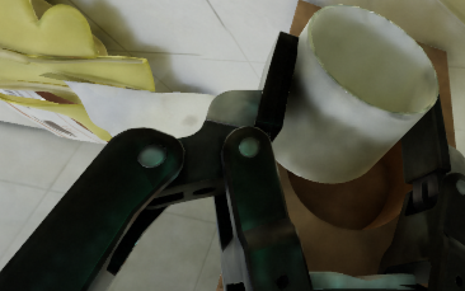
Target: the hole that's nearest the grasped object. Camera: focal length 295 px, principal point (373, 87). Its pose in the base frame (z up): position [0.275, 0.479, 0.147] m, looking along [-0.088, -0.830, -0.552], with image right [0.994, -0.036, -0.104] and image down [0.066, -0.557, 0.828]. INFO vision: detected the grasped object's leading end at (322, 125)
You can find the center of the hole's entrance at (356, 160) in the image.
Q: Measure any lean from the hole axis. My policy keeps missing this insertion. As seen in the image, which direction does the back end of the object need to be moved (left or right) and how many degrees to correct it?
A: Left, 7 degrees

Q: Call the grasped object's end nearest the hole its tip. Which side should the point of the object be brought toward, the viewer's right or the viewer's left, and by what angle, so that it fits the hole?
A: The viewer's right, 7°

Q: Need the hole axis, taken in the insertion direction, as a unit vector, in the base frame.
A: [-0.44, -0.90, 0.00]

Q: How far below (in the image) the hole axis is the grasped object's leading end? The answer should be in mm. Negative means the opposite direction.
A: -13

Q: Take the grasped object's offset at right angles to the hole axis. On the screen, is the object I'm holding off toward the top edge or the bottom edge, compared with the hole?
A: top

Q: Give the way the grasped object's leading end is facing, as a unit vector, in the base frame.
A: [-0.52, -0.84, 0.14]

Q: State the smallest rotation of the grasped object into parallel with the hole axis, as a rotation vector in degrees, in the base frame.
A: [7, -3, 6]

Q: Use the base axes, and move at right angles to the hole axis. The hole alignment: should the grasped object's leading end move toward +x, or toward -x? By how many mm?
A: 19 mm +x

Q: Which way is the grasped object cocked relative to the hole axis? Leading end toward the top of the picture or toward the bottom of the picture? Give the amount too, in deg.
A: 7° down

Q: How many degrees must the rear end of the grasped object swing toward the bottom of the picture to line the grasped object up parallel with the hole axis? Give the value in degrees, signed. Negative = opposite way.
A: 7

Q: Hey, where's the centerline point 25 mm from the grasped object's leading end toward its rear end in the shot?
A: (345, 97)

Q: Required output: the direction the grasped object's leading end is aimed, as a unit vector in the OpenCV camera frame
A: [-0.50, 0.55, 0.67]

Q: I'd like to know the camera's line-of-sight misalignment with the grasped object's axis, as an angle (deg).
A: 36

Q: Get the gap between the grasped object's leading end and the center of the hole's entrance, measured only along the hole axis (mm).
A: 7

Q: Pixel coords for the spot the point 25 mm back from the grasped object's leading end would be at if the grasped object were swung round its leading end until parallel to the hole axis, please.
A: (338, 102)

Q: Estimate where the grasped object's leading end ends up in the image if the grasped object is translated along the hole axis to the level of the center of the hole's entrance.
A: (318, 130)
